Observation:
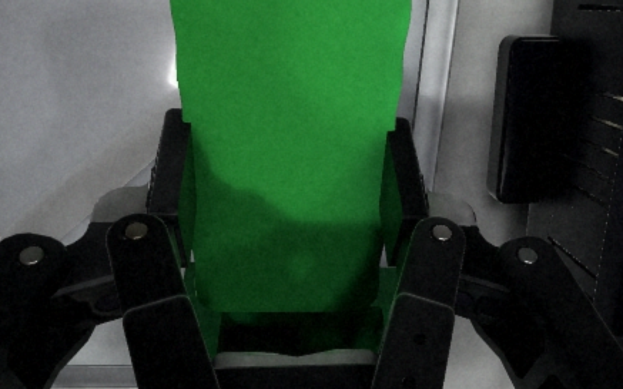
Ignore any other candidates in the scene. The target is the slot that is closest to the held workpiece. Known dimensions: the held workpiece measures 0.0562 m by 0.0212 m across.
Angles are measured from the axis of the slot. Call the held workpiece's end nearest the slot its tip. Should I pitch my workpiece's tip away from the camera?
Yes.

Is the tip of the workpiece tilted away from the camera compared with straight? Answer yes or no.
no

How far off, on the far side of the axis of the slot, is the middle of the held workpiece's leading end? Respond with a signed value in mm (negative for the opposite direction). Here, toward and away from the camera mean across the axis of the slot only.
5.9

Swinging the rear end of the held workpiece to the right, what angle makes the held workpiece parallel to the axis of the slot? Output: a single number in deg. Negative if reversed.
3

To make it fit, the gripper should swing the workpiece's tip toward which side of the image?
Left
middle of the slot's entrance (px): (303, 333)
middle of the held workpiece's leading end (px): (288, 292)
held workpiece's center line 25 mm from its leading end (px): (289, 227)
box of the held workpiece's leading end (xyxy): [207, 273, 367, 314]
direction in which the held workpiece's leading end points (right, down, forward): [-0.08, 0.85, 0.52]
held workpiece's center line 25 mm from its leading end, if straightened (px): (291, 249)
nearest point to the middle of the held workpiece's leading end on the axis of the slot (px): (306, 310)
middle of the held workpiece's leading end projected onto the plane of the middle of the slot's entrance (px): (287, 317)
